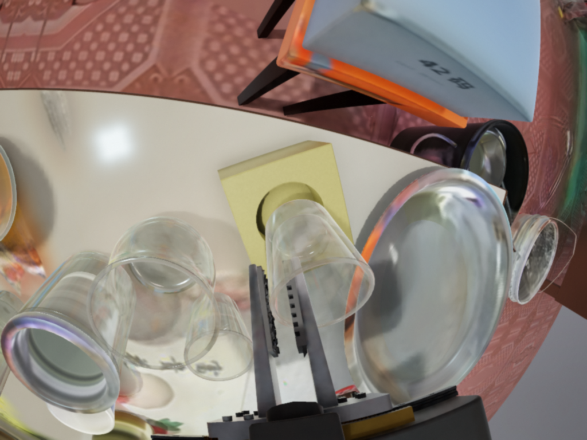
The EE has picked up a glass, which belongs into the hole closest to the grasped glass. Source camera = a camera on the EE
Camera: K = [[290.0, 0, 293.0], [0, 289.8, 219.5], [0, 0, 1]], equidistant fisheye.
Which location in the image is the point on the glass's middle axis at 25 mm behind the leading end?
(308, 255)
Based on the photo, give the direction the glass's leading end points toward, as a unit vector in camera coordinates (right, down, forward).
[-0.21, -0.58, 0.79]
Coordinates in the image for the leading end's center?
(297, 226)
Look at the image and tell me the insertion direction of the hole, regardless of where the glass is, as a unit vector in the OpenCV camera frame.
[-0.29, -0.30, 0.91]
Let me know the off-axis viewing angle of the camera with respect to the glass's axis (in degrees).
39
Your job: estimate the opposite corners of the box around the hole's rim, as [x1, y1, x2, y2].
[256, 181, 324, 250]
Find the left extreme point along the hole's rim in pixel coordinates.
(256, 220)
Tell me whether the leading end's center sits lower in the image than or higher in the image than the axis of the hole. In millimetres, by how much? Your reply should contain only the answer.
3.5 mm lower
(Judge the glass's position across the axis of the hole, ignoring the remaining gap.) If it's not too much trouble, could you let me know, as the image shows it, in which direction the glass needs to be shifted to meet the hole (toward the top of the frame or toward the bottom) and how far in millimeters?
Toward the top of the frame, 3.5 mm
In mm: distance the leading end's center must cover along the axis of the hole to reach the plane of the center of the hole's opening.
7.0 mm
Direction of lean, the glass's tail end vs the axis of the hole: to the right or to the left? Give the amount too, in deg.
4 degrees left
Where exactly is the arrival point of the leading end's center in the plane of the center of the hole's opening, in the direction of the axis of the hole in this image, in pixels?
(293, 222)
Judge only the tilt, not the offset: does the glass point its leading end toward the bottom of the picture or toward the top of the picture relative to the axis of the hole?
up
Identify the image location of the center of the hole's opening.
(291, 217)
